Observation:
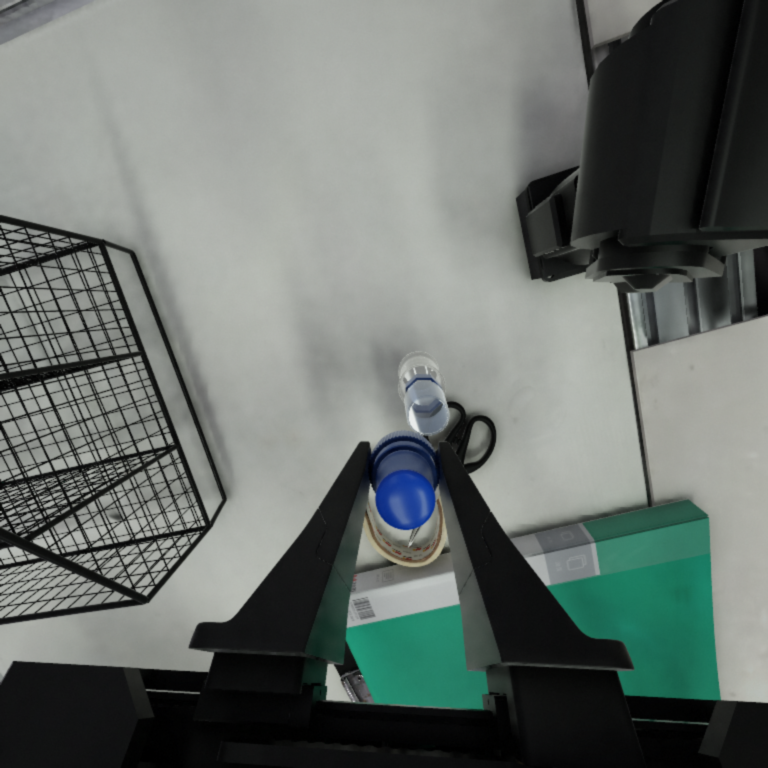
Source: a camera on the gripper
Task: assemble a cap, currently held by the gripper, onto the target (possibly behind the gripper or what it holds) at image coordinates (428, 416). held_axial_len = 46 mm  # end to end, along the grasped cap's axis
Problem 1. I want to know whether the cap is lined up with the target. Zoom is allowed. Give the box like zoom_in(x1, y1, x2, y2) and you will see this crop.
zoom_in(290, 380, 530, 620)
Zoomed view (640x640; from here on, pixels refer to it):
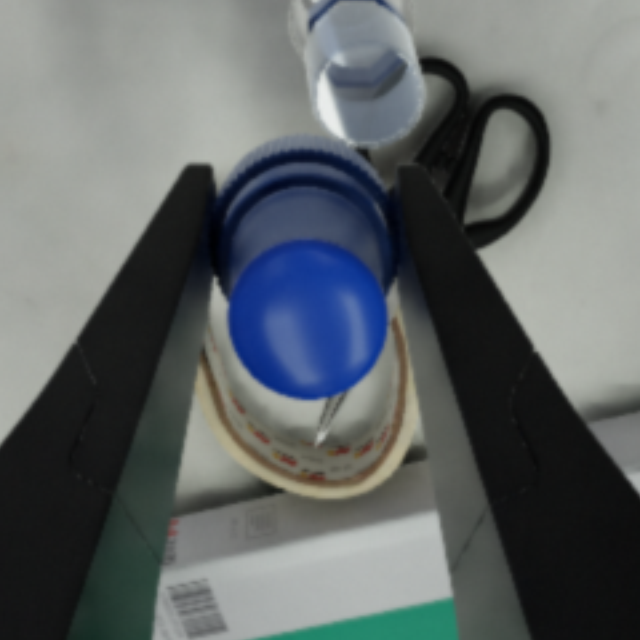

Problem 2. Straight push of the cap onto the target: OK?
Not yet. Swing the cap's tail end 12° away from the camera, pivoting on its leading end. Shift the cap 13 mm right and 11 mm towards the camera. Then guide it straight on.

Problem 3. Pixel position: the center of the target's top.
(368, 96)

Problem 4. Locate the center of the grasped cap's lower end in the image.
(303, 222)

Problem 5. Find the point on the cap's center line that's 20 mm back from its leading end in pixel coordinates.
(304, 258)

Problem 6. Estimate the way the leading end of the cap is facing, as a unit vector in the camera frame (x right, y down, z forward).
[0.05, -0.01, 1.00]

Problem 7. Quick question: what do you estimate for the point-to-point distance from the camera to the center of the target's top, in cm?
16.7 cm

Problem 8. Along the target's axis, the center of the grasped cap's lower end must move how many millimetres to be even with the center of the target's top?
25 mm

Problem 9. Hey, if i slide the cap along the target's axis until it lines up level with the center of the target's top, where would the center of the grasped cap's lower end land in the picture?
(303, 161)

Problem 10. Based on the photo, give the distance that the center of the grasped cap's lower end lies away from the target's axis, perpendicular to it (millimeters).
17
